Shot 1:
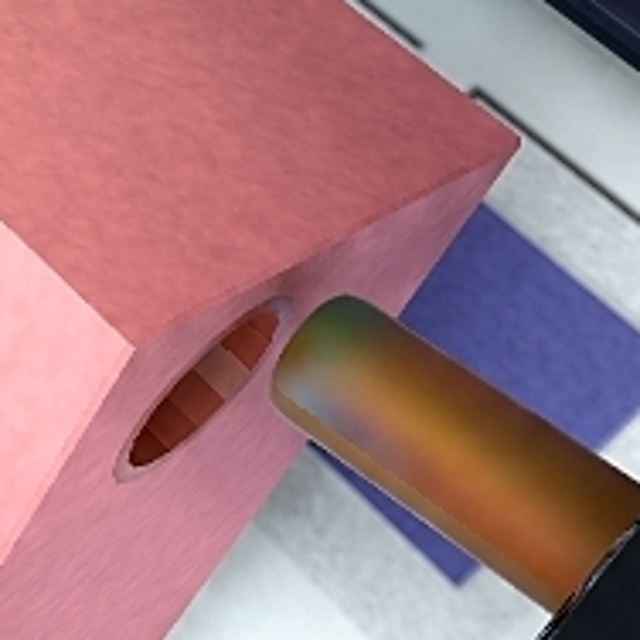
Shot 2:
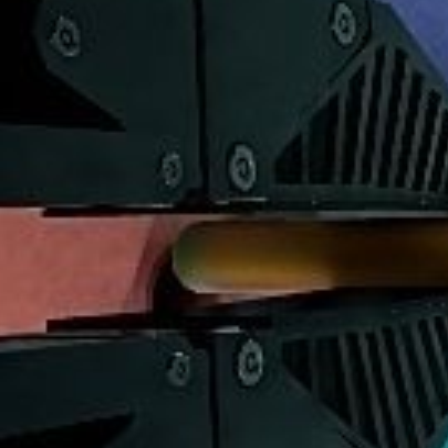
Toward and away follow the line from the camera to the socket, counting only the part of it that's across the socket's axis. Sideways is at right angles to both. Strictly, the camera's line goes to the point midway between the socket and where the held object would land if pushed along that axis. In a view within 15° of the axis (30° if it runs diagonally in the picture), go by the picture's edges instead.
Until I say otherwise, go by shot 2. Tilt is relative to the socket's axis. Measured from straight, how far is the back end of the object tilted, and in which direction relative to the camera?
8°, toward the camera
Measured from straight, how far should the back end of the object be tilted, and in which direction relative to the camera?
8°, away from the camera
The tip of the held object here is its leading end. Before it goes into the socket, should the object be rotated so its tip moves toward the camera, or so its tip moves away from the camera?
It should be rotated so its tip moves toward the camera.
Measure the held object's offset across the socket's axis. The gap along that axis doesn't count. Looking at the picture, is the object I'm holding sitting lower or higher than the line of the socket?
higher
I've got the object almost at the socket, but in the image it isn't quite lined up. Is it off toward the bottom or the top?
top
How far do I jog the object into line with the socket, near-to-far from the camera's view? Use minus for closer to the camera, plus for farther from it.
+3.6 mm
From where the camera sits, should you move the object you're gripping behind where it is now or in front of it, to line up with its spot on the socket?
Behind
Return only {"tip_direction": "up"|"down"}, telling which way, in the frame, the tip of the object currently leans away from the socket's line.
{"tip_direction": "down"}
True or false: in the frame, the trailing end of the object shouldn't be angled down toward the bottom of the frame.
False
